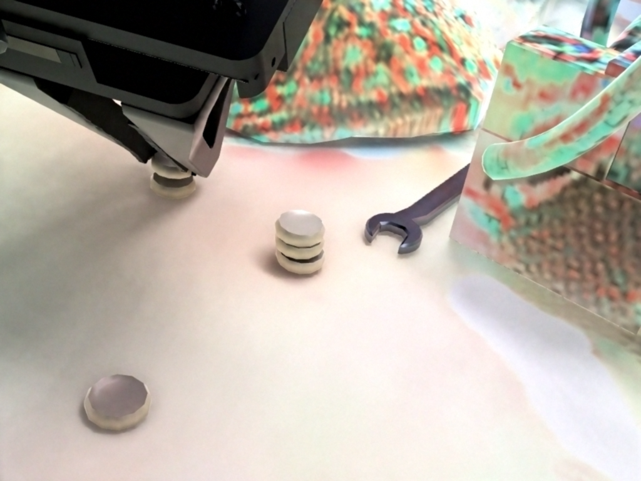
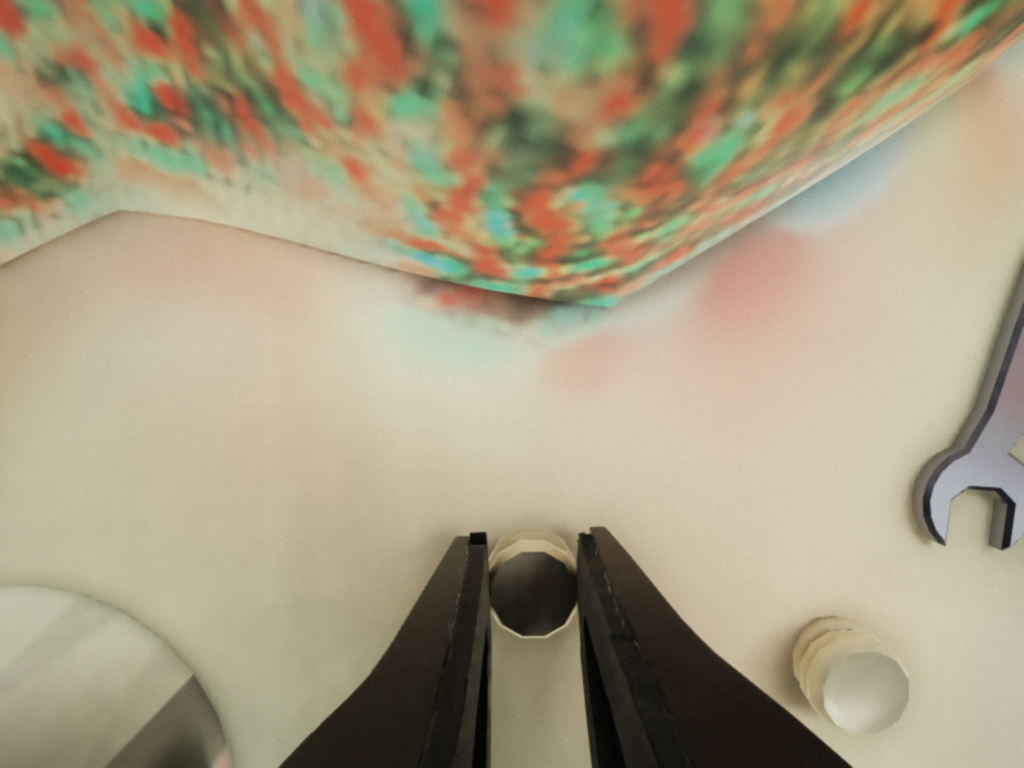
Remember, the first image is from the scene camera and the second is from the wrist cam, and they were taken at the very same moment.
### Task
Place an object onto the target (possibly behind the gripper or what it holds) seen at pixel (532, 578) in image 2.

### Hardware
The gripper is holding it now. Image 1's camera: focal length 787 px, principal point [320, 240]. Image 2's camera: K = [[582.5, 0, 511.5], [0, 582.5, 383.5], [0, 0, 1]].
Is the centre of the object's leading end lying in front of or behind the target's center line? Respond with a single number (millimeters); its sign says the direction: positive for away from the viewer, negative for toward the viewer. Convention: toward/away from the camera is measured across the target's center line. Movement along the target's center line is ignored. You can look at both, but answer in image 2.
0
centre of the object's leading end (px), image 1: [173, 169]
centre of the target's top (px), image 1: [173, 177]
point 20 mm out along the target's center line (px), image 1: [175, 127]
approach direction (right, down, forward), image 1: [-0.14, 0.80, 0.58]
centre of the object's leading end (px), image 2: [532, 584]
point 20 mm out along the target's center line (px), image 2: [537, 633]
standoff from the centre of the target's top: 3 mm
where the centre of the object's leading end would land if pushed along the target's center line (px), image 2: [532, 576]
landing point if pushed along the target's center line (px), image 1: [173, 176]
